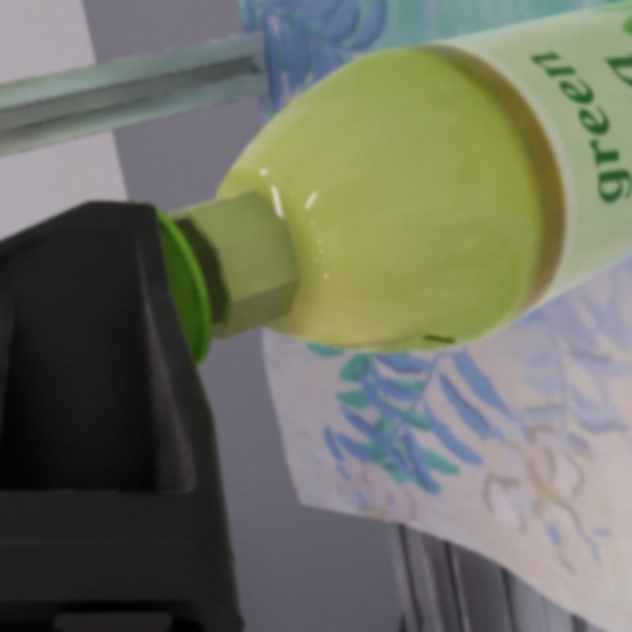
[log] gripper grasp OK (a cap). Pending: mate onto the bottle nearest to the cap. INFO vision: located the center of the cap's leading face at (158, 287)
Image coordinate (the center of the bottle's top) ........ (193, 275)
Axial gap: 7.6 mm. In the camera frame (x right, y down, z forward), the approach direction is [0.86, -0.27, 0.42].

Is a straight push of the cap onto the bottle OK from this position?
No. Tilt the cap's tail end 5° further from the camera, pivoting on its leading end. Then slide it straight on.
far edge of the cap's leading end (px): (122, 299)
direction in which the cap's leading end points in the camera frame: [0.83, -0.26, 0.50]
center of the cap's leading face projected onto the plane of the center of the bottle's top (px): (193, 275)
